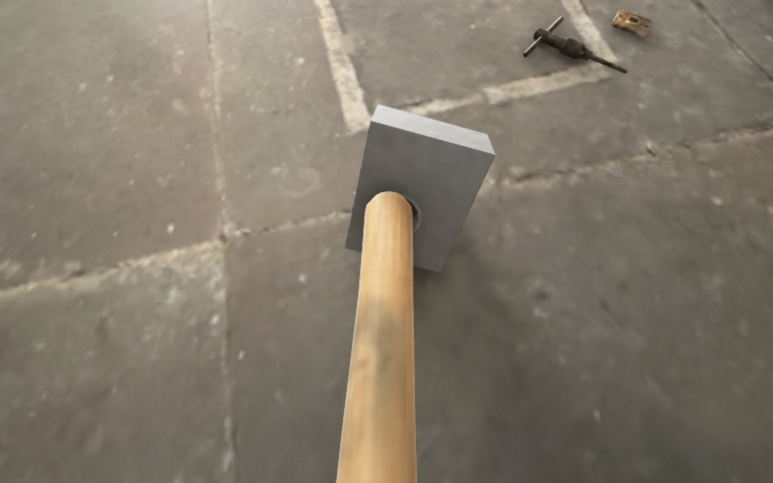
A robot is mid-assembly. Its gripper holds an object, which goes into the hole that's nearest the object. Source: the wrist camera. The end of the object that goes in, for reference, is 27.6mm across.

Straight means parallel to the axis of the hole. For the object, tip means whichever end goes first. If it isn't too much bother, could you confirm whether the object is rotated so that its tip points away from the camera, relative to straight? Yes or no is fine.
No
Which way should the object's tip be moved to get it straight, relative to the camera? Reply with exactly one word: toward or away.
away
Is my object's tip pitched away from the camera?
No.
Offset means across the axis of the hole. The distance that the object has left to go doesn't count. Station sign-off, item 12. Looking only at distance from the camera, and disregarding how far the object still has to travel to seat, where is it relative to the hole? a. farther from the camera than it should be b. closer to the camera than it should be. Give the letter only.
b
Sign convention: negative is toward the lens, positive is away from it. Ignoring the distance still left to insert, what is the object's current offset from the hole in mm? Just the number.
-10.4
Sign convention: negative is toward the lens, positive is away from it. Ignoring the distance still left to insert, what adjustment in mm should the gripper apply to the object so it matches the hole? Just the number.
10.4
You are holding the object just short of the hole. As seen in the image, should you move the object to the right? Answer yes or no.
Yes
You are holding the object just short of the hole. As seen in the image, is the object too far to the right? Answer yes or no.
No
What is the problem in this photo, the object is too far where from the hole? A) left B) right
A
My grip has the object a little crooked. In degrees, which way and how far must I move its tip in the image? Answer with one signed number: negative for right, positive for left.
-8°
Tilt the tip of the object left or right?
Right
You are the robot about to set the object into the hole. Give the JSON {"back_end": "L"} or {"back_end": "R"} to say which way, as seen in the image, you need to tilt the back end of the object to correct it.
{"back_end": "L"}
